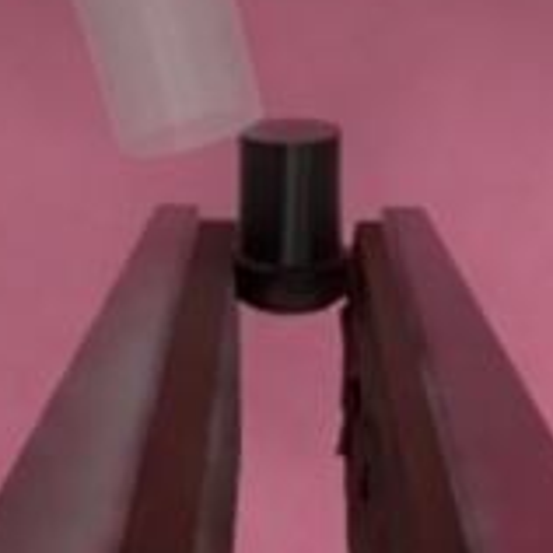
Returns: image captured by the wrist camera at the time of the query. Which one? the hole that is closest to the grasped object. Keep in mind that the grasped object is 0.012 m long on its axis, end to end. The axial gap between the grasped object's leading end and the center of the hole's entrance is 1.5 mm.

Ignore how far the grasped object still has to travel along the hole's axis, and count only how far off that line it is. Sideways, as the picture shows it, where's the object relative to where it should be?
Too far right
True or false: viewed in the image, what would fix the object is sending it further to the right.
False
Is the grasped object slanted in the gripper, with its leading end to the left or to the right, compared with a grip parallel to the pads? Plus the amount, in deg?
left, 1 deg
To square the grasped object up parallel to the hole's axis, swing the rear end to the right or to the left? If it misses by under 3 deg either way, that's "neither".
right
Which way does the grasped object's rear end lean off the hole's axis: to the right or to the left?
left
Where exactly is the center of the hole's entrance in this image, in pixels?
(192, 131)
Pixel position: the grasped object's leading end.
(289, 129)
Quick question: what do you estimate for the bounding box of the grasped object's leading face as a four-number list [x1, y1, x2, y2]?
[236, 117, 342, 142]
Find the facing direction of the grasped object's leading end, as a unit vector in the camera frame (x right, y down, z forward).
[-0.01, -0.88, -0.48]
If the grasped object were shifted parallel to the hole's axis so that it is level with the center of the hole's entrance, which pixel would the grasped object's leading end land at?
(284, 107)
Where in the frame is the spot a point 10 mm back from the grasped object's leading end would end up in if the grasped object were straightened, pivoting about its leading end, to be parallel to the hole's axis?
(321, 267)
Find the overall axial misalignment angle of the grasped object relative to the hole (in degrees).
13 deg
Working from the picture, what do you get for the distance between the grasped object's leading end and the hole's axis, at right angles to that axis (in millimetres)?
6.3 mm
